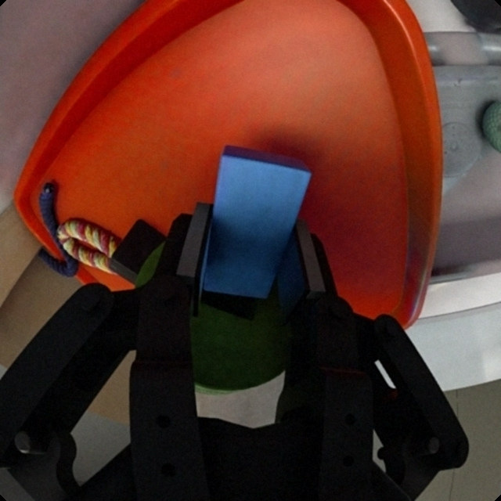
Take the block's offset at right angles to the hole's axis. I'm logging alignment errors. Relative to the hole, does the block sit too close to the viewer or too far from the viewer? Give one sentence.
It sits too far from the viewer.
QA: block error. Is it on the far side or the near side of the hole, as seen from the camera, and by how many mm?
Far side, 2.3 mm
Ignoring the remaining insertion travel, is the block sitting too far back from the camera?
Yes.
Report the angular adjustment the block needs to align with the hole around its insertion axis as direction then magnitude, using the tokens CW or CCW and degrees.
CW 10.9
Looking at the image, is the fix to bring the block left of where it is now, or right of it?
The fix is to bring it left.
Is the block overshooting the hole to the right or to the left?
right
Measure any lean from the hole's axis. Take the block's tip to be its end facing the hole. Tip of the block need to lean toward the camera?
No
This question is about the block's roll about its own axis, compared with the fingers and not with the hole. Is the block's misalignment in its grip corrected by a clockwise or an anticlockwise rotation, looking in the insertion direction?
Anticlockwise
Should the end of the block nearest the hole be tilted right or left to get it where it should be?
left
